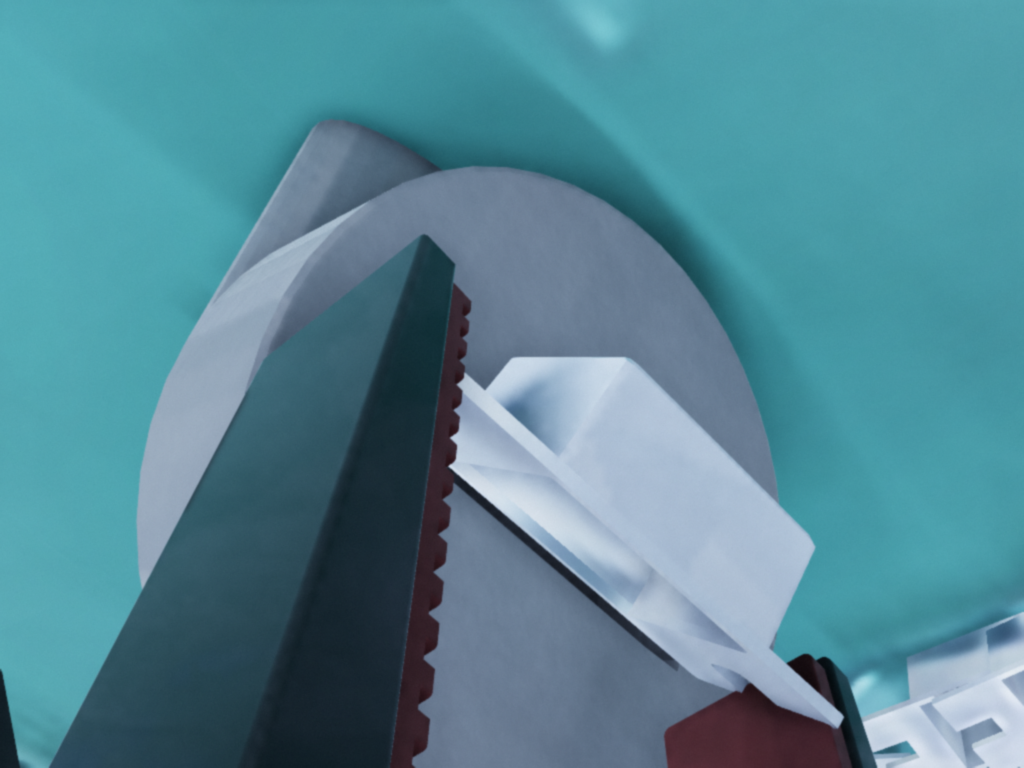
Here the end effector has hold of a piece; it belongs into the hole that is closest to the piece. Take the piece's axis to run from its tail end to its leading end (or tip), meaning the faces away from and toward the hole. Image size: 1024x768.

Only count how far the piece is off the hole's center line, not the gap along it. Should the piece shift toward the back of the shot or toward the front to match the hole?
Toward the back
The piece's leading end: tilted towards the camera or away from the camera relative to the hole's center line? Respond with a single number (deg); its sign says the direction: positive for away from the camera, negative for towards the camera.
9
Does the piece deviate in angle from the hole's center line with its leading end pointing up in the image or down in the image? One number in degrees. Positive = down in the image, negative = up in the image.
-8
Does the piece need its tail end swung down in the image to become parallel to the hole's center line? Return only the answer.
no
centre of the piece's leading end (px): [563, 492]
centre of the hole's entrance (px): [560, 509]
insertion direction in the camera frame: [-0.64, 0.18, 0.75]
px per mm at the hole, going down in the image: 7.1
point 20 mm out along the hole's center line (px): [664, 493]
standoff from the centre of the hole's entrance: 21.5 mm
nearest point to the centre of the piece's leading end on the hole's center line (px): [673, 492]
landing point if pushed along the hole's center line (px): [453, 510]
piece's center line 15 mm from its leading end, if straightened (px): [656, 476]
